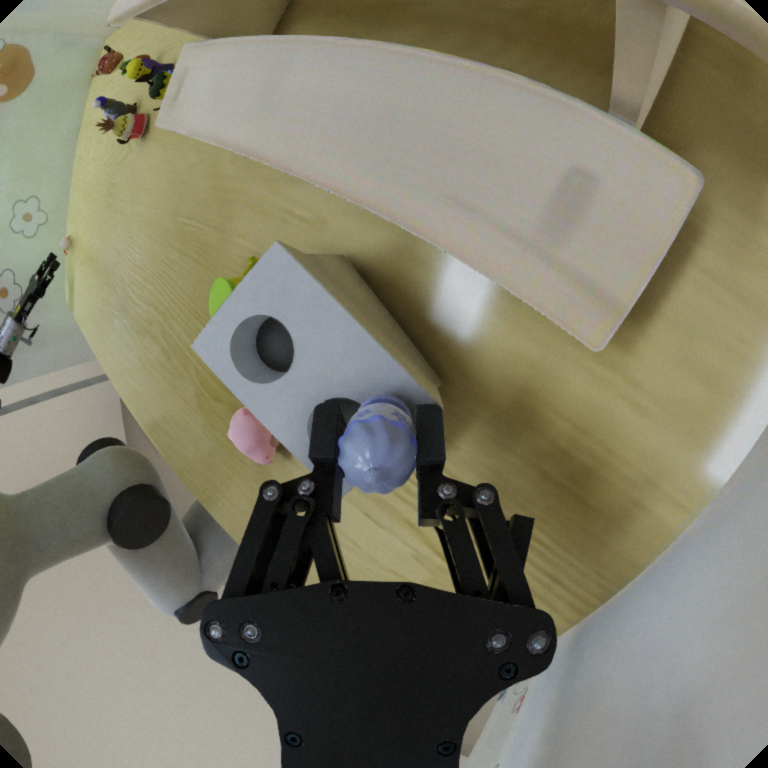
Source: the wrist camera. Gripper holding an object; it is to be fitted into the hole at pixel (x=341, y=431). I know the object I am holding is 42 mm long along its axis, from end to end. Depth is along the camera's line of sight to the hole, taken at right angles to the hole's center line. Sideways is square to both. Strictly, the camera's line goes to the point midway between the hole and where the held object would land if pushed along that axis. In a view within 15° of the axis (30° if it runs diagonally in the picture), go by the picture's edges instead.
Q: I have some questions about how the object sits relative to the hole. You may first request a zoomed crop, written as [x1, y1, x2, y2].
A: [280, 240, 570, 530]
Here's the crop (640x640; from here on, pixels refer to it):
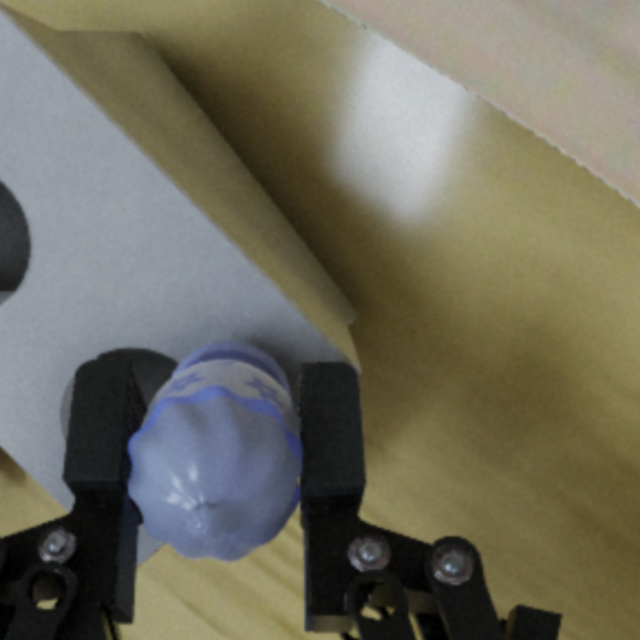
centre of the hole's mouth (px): [135, 423]
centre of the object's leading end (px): [229, 398]
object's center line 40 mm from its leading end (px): [206, 521]
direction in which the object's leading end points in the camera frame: [0.07, -0.27, 0.96]
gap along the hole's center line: 2.9 mm
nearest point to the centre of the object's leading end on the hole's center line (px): [132, 428]
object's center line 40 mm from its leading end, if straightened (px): [203, 501]
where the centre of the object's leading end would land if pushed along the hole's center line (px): [230, 393]
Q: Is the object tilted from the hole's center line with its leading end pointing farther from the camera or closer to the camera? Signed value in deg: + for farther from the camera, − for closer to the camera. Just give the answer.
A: -3.4
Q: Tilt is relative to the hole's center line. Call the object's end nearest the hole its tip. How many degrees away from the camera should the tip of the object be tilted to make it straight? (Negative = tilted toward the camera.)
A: 3.4°
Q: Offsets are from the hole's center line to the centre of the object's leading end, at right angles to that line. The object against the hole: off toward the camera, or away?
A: toward the camera
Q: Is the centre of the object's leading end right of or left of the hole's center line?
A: right
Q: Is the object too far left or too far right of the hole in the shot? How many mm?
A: Right, 12.8 mm
